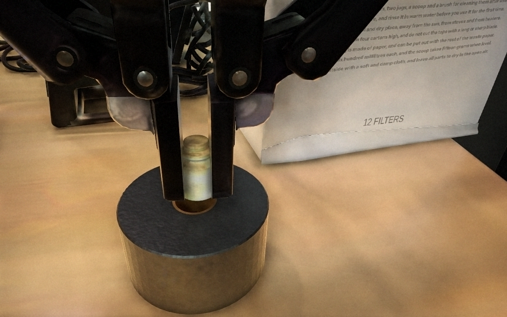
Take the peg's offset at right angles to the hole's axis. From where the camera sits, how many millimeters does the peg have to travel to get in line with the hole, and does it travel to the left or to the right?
1.5 mm, to the left
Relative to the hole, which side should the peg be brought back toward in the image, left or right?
Left
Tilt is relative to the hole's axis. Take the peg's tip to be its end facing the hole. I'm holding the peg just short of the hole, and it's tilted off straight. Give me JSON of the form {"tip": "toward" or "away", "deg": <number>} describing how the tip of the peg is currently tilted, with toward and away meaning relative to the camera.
{"tip": "toward", "deg": 6.4}
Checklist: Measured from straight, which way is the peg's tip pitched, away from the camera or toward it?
The tip is pitched 6.4° toward the camera.
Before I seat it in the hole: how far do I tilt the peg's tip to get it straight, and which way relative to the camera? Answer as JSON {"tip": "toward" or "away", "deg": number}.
{"tip": "away", "deg": 6.4}
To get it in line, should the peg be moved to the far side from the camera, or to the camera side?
To the far side from the camera, 3.7 mm.
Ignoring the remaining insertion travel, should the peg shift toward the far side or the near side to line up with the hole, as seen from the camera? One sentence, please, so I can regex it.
It should shift toward the far side.
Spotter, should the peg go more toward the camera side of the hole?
No
